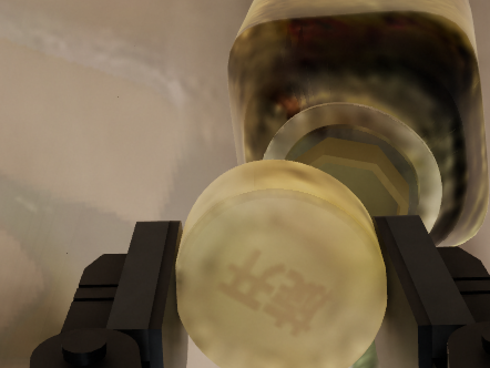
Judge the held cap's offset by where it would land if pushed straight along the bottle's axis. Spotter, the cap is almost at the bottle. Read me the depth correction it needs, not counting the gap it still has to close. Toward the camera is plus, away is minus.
-6.7 mm

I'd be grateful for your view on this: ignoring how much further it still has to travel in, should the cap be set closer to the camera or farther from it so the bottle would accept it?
farther

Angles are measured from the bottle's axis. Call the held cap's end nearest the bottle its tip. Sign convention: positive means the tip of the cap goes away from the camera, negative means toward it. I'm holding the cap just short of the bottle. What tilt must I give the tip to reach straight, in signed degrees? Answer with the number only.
-8

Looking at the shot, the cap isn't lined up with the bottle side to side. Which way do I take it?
Right

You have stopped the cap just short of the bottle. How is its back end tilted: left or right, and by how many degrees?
Right, 9°
